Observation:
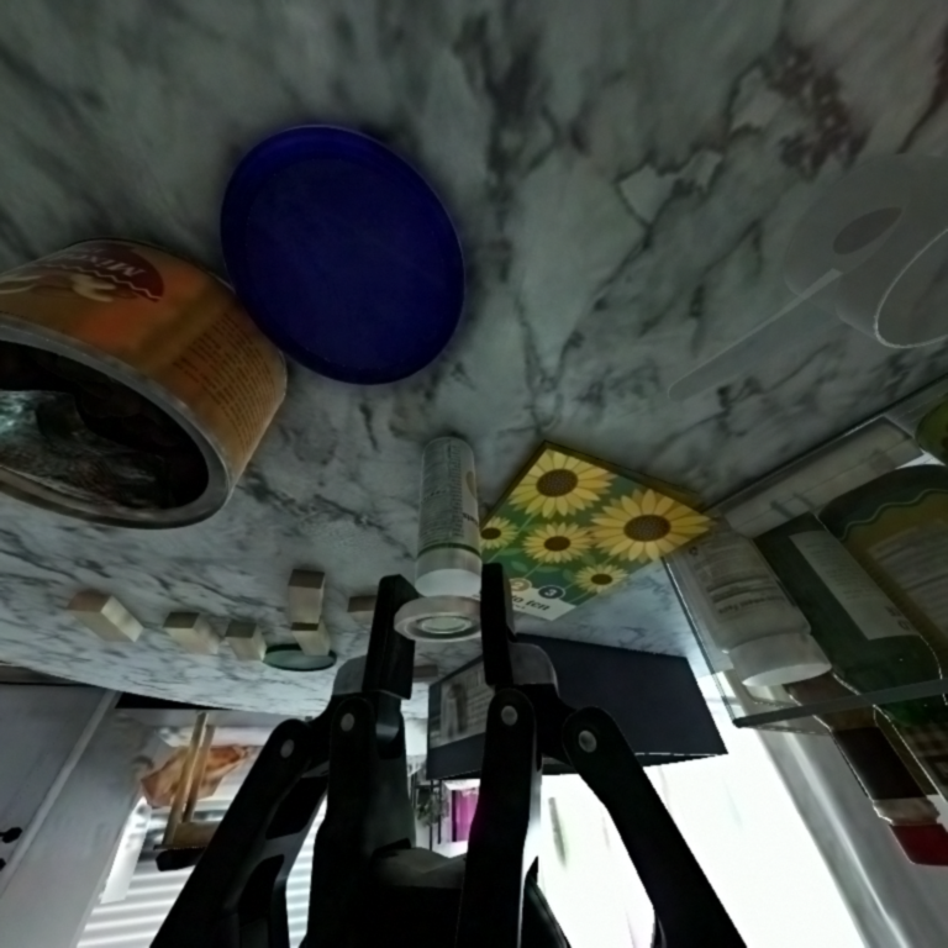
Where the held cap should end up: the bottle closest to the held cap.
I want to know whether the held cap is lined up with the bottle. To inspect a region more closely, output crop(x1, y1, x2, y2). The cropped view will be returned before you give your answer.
crop(370, 460, 560, 650)
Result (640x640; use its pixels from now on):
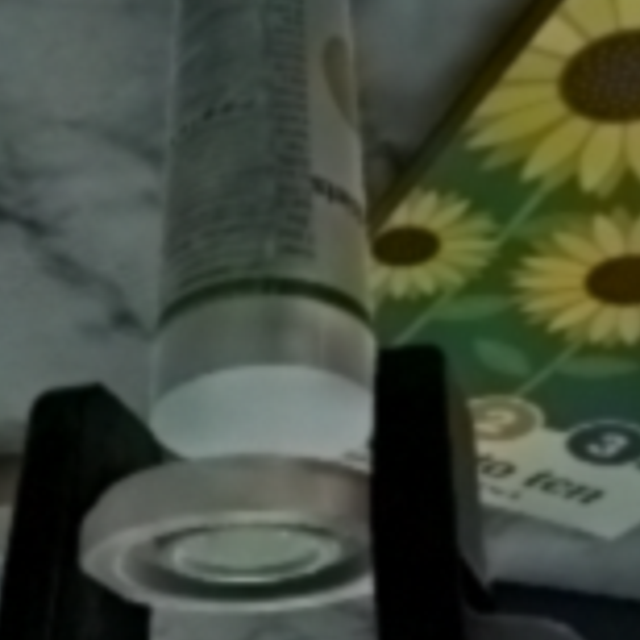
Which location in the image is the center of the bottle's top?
(265, 422)
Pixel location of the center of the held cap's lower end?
(249, 509)
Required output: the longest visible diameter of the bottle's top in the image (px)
232
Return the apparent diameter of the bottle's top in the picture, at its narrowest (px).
106
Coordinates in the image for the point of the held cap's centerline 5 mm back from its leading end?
(248, 558)
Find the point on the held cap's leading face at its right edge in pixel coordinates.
(399, 506)
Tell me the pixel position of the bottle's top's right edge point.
(380, 419)
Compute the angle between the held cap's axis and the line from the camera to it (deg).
71
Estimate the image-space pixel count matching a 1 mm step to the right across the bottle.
7.9
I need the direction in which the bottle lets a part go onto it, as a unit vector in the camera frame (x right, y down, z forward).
[-0.05, -0.72, 0.69]
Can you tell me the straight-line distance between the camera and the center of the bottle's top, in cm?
15.9 cm
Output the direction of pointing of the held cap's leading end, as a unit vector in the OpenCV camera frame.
[-0.04, -0.77, 0.64]
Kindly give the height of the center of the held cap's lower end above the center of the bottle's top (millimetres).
18
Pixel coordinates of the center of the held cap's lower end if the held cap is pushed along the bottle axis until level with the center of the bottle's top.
(250, 350)
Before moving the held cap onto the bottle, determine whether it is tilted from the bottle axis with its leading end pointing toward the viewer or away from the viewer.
Toward
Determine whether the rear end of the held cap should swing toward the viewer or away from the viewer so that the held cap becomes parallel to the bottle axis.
Toward
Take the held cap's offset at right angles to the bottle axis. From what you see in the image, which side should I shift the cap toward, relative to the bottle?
The right
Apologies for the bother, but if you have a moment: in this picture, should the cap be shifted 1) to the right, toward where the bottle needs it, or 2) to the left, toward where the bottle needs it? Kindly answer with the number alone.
1
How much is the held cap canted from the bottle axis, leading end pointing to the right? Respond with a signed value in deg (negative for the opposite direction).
0
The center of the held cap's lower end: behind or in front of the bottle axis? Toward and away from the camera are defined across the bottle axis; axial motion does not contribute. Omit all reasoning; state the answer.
In front
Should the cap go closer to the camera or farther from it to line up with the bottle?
Farther
